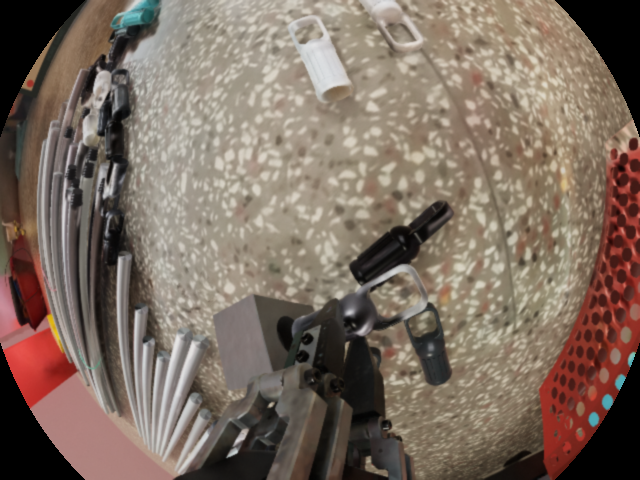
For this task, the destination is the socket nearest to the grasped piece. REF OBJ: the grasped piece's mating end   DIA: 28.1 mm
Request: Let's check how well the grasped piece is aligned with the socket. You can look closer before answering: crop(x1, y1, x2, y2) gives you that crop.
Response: crop(230, 230, 440, 440)
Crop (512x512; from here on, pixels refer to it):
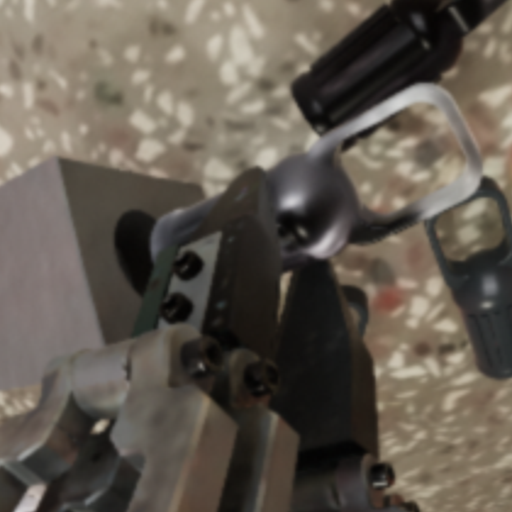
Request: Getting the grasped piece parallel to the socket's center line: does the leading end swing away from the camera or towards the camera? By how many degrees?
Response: Towards, 4.1 degrees
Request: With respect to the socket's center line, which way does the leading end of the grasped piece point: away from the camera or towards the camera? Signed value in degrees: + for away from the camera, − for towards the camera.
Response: 4.1
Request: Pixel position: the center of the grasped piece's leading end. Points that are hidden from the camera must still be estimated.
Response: [184, 261]
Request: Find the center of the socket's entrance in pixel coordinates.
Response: [149, 256]
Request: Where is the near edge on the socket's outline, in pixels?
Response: [120, 266]
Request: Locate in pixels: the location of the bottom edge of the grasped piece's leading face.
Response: [204, 306]
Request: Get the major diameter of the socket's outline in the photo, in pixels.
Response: 101 px
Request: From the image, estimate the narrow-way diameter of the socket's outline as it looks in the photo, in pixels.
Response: 57 px
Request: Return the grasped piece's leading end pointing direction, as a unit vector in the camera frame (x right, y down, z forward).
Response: [-0.79, 0.51, 0.34]
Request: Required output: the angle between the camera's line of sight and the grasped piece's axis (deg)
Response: 55.6 degrees
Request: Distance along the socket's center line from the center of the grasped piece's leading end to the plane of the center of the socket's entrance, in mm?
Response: 8.6 mm
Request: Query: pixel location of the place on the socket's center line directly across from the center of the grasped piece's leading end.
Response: [173, 246]
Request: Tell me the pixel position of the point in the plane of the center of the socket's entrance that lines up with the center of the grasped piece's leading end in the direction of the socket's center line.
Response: [159, 270]
